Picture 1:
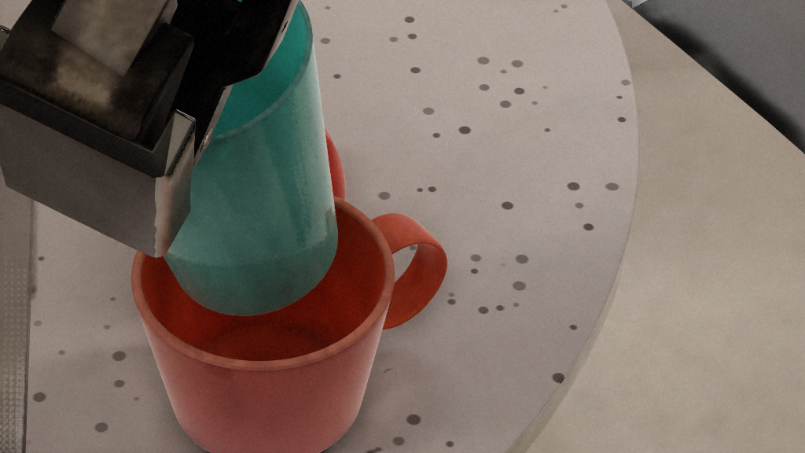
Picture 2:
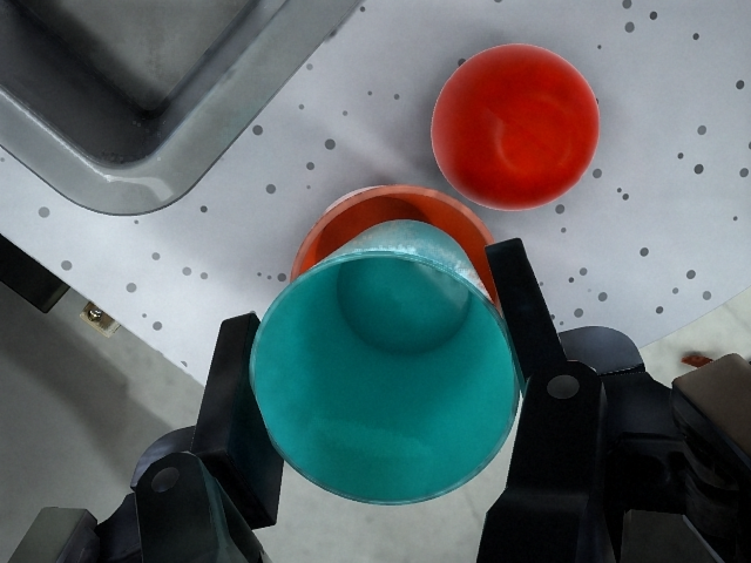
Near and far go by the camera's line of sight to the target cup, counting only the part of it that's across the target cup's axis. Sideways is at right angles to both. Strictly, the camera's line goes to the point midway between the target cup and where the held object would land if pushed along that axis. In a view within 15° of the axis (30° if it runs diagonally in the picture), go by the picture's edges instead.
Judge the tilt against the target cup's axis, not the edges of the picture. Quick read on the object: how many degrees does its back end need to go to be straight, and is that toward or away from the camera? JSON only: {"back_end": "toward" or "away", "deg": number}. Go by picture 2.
{"back_end": "away", "deg": 8}
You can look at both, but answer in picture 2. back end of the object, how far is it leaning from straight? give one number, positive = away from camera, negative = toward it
-8°
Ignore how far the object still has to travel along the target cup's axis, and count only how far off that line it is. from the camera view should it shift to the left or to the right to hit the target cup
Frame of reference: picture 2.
to the left
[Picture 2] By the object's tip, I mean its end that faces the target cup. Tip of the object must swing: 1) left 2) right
1
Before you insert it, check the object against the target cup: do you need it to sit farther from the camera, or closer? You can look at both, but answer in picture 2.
Farther
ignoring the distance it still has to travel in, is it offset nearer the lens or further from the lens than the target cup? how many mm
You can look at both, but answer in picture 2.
nearer the lens, 2.0 mm
